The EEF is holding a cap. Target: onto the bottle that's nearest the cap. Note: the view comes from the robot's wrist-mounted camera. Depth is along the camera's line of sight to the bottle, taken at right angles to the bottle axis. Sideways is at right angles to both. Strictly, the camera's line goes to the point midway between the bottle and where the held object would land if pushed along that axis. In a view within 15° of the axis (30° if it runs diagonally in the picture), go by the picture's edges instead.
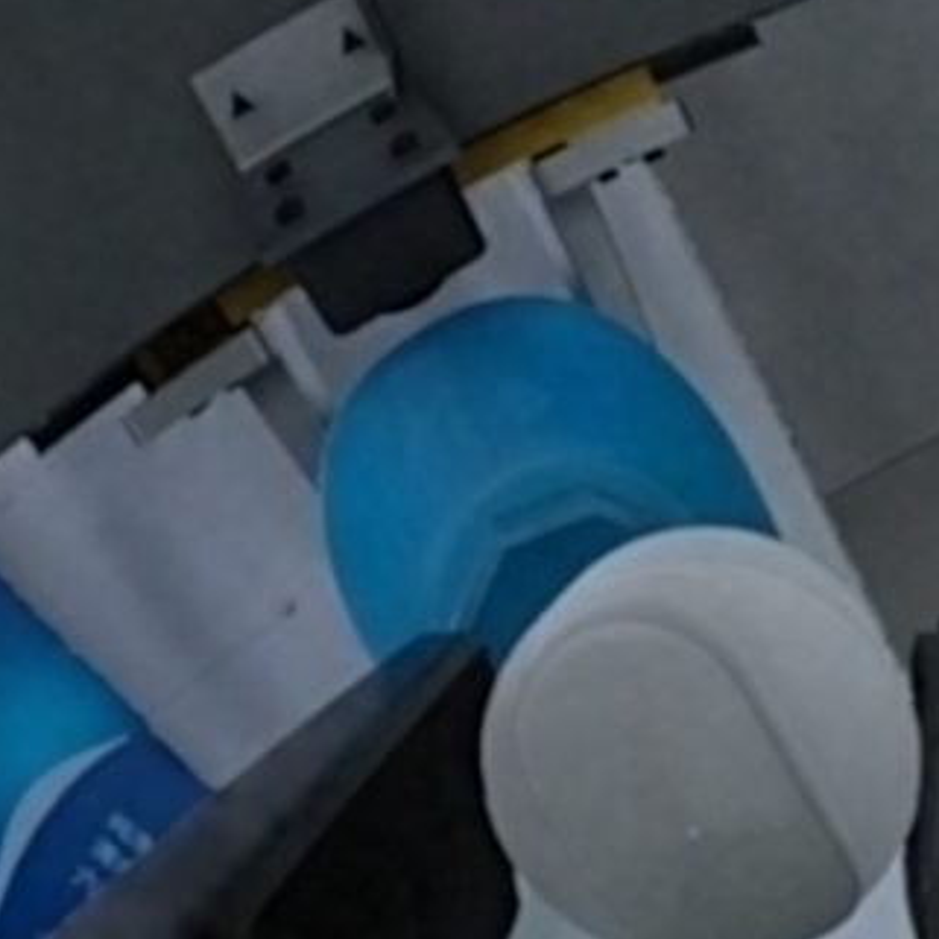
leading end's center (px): (707, 708)
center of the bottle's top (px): (590, 636)
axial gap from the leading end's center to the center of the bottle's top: 13.5 mm
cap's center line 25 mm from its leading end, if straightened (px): (791, 837)
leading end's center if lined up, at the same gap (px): (608, 679)
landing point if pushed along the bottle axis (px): (677, 662)

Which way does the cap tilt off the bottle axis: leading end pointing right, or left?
right

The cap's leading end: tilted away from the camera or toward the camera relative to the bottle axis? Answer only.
away

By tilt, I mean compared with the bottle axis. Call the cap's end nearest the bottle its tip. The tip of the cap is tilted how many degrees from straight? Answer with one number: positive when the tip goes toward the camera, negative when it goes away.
-7.5°

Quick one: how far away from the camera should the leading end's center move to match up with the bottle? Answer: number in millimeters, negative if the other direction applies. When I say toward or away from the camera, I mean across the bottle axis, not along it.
-6.7

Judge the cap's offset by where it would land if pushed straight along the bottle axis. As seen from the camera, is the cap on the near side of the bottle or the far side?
far
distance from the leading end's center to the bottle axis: 9.1 mm
